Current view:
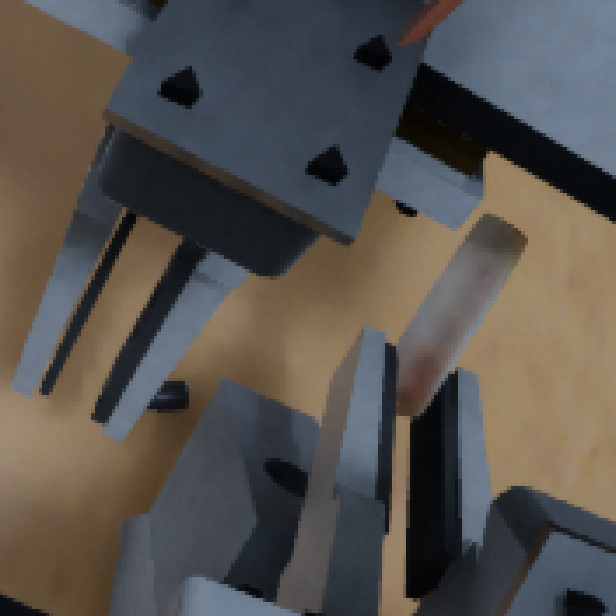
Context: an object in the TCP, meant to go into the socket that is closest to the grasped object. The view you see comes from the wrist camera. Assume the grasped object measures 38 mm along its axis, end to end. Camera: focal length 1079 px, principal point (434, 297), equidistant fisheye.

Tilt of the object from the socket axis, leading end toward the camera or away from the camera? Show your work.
If it were straight, the object would be seen about 74° from end-on
It's seen about 67° from end-on
Its back end leans 74 - 67 = 7° toward the camera, so its leading end points away from the camera
Final answer: away
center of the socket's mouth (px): (293, 479)
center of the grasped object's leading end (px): (394, 403)
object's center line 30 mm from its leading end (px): (481, 266)
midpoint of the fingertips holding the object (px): (404, 379)
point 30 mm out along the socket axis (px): (374, 344)
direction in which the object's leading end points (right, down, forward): [-0.51, 0.81, 0.29]
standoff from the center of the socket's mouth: 22.5 mm
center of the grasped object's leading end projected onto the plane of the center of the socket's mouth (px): (333, 503)
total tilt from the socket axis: 7°
